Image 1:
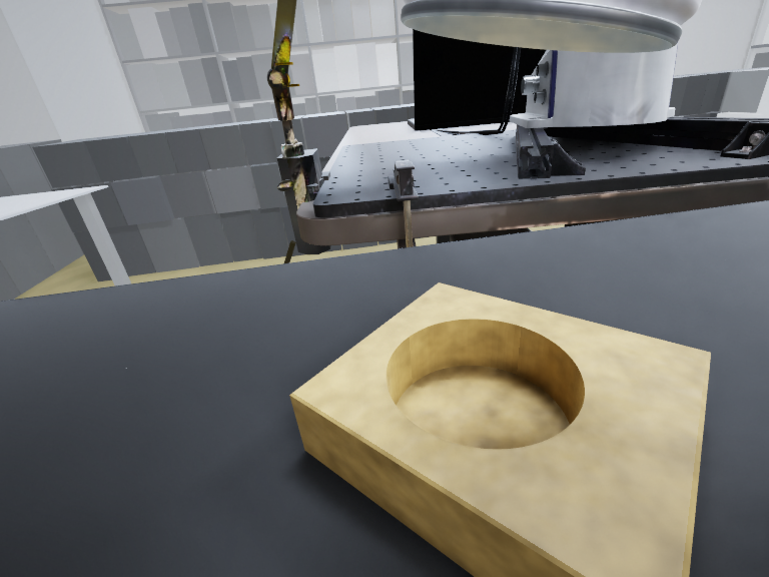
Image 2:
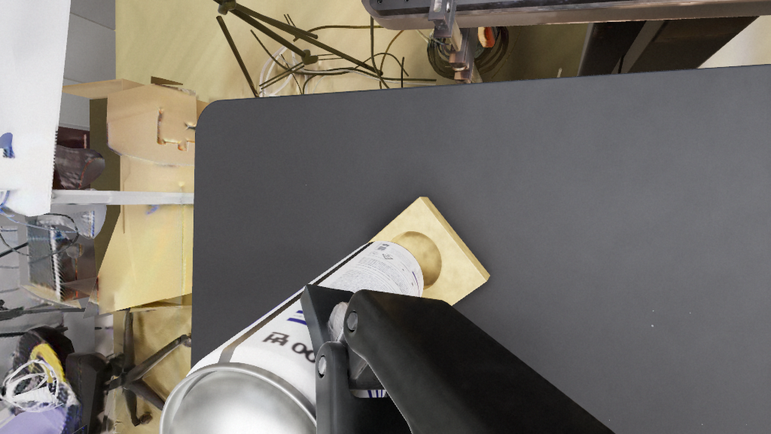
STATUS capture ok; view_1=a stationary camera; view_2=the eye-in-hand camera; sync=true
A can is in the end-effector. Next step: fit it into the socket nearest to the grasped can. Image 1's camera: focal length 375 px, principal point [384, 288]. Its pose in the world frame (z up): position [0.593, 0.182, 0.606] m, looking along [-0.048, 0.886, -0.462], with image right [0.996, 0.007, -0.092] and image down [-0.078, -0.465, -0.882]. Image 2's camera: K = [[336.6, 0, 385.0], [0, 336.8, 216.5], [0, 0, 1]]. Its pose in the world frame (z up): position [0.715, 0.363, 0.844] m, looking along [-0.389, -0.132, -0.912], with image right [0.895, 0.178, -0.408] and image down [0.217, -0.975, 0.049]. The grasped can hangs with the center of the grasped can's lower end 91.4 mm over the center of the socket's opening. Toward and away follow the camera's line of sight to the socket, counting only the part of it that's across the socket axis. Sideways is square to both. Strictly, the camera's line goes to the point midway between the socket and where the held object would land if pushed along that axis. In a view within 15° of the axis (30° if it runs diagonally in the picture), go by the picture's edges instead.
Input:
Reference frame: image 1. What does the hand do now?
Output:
Swing the can's rear end 11 degrees left, pivoting on its leading end. Shift the can 7.9 mm left and 7.9 mm closer to the camera. Then guide it straight in.
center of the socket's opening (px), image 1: [479, 369]
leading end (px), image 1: [527, 37]
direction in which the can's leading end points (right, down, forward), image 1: [-0.10, 0.86, 0.50]
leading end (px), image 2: [384, 278]
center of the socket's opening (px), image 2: [412, 261]
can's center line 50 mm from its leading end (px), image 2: [365, 303]
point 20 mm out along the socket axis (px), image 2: [405, 264]
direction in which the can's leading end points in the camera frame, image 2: [0.24, -0.13, 0.96]
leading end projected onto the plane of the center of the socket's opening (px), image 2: [422, 258]
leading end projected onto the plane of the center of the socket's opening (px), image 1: [504, 357]
